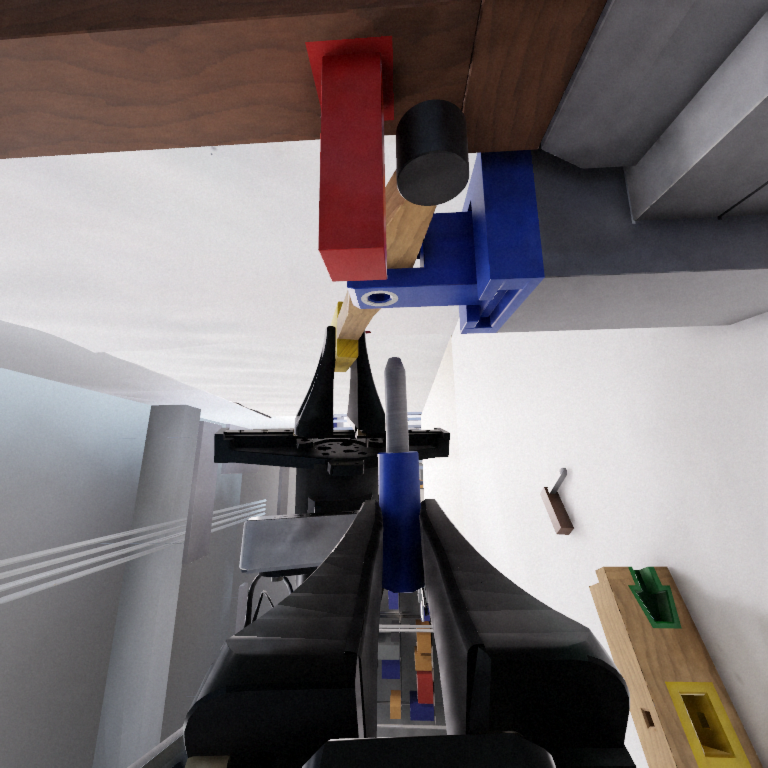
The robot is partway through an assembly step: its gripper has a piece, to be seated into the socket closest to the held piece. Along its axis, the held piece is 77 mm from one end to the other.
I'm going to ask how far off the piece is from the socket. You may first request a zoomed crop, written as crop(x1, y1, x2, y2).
crop(290, 250, 530, 490)
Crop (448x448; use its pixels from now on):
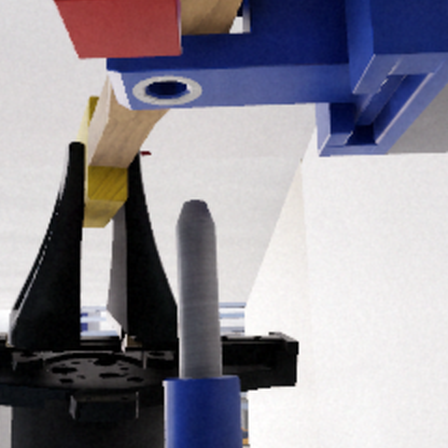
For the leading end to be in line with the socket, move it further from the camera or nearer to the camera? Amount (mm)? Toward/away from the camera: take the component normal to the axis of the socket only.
Further, 6.4 mm
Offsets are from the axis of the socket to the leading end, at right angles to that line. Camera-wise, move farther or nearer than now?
Farther
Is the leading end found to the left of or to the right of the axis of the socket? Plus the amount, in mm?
Right, 4.9 mm
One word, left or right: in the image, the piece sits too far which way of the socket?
right
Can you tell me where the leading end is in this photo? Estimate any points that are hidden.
(194, 202)
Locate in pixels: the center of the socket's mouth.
(167, 91)
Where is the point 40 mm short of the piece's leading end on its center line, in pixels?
(202, 408)
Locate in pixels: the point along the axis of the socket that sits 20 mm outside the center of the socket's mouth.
(169, 180)
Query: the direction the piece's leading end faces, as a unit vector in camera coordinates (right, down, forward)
[-0.03, -0.98, 0.17]
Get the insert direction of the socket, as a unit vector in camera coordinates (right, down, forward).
[-0.03, -0.99, 0.17]
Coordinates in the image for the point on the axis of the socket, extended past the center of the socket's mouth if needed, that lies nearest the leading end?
(170, 210)
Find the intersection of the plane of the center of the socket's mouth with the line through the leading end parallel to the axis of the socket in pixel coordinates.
(190, 77)
